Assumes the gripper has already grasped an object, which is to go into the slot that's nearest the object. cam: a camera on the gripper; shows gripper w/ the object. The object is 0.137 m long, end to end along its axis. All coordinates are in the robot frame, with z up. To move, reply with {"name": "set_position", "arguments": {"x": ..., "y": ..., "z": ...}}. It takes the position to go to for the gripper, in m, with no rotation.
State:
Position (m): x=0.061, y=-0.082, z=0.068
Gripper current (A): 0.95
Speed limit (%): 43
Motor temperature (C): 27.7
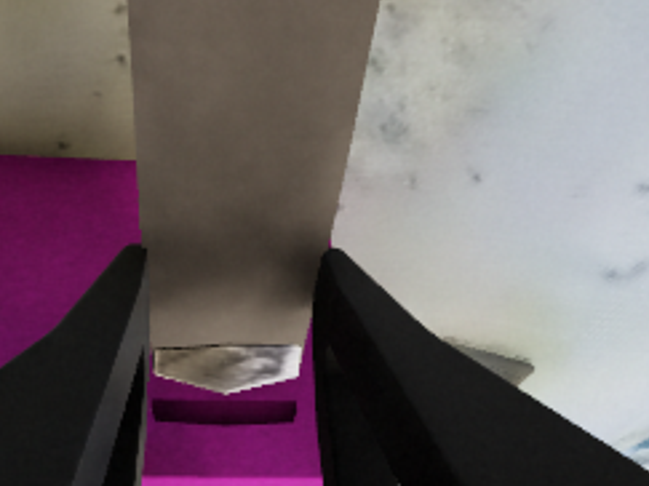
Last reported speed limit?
43%

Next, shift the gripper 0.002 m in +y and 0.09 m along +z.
{"name": "set_position", "arguments": {"x": 0.061, "y": -0.080, "z": 0.158}}
